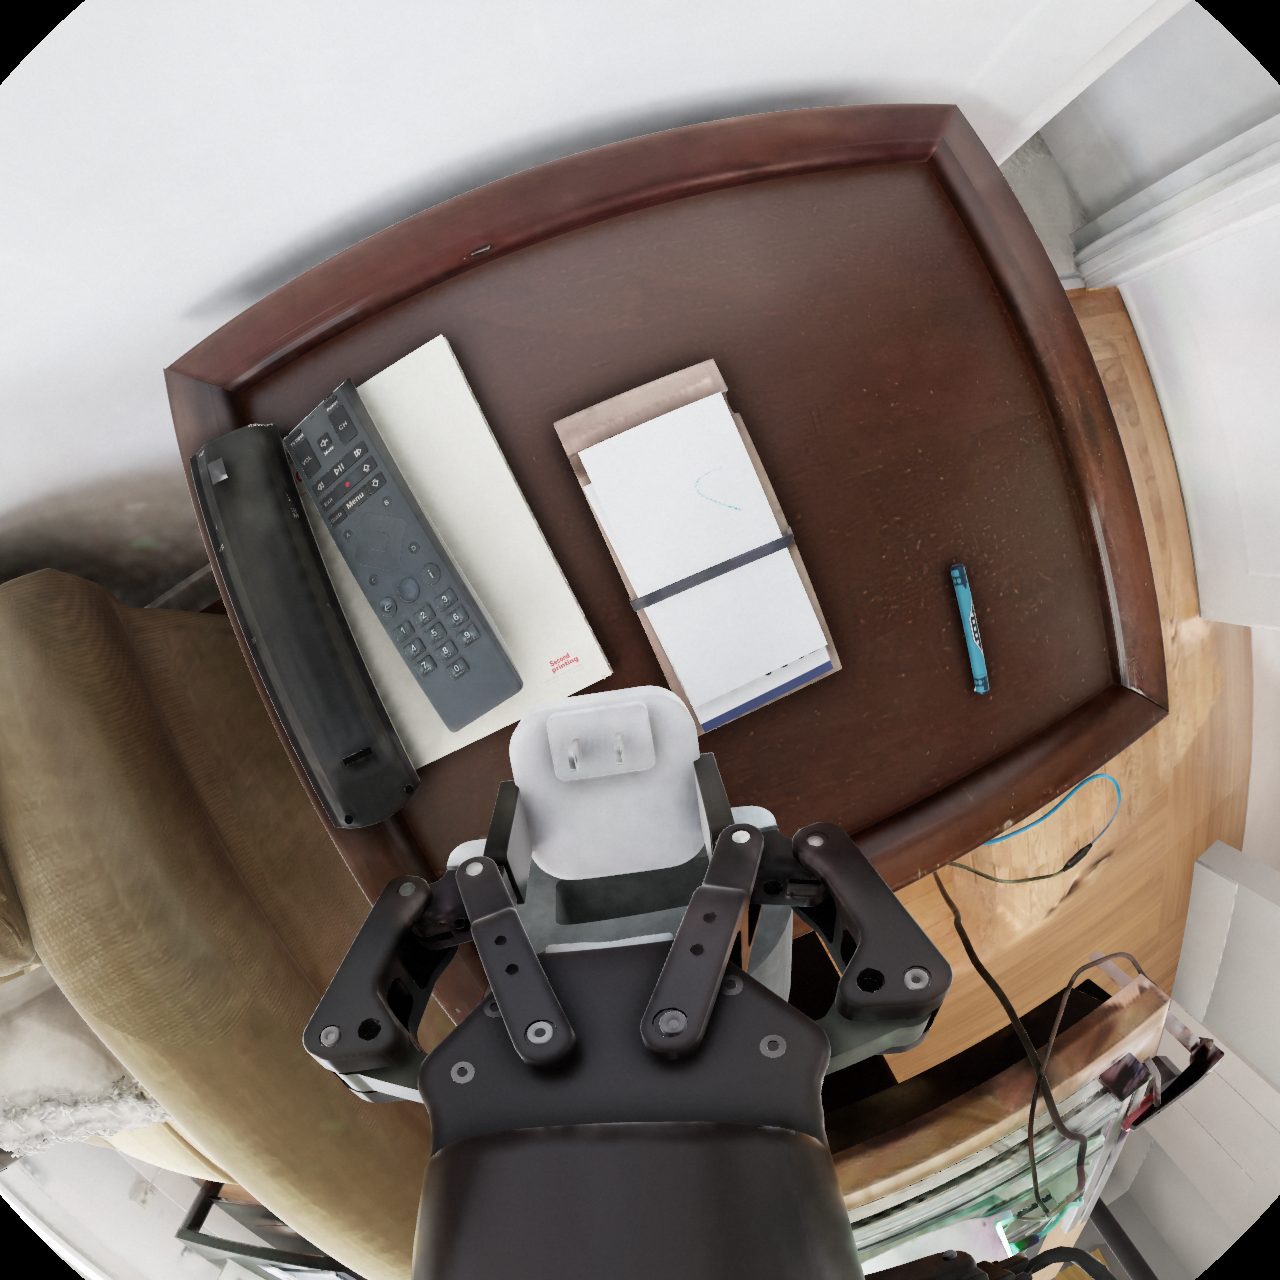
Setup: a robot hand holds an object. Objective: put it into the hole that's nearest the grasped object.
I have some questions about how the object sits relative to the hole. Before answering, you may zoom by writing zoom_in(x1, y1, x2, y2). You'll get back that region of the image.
zoom_in(440, 640, 780, 980)
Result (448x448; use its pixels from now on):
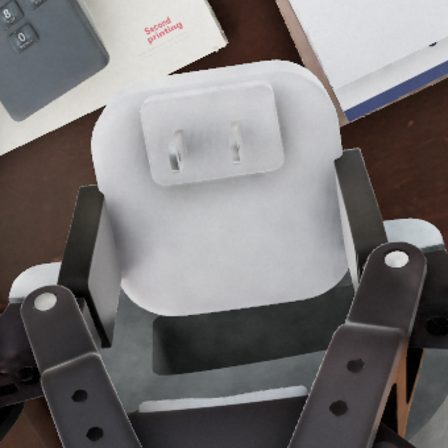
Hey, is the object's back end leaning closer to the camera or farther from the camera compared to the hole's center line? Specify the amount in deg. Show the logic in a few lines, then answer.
If it were straight, the object would be seen about 47° from end-on
It's seen about 61° from end-on
Its back end leans 61 - 47 = 14° farther from the camera, so its leading end points closer to the camera
Final answer: Farther, 14°
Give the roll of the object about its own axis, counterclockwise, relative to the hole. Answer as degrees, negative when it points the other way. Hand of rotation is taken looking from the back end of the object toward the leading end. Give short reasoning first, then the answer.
Across its leading end, its midline runs from (159, 301) to (324, 280)
Matched to the hole, that would run from (159, 302) to (324, 279)
So it's rolled about 2° clockwise
Final answer: -2
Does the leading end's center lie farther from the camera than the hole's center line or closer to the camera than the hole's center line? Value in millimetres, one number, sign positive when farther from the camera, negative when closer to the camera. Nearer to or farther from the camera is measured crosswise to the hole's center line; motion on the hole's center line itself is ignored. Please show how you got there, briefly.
Leading end at (241, 292), hole at (264, 330)
Gap along the axis ≈ 13.0 mm
Pushed straight in, it lands at (249, 325)
Its miss has a component of 7.8 px farther from the camera
Scale that way ≈ 2.56 px/mm
Offset = 7.8 / 2.56 = 3.0 mm
Final answer: 3.0
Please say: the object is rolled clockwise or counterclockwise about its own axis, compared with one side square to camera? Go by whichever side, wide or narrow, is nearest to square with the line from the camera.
Clockwise
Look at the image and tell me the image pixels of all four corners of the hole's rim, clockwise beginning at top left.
(153, 316), (369, 281), (386, 339), (151, 377)
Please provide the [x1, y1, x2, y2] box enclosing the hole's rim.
[151, 281, 386, 377]
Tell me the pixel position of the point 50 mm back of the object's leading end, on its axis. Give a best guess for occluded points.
(210, 113)
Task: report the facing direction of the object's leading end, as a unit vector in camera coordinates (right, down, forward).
[0.14, 0.98, 0.13]
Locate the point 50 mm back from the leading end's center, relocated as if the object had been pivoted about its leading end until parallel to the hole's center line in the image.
(205, 135)
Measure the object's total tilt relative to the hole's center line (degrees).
14°
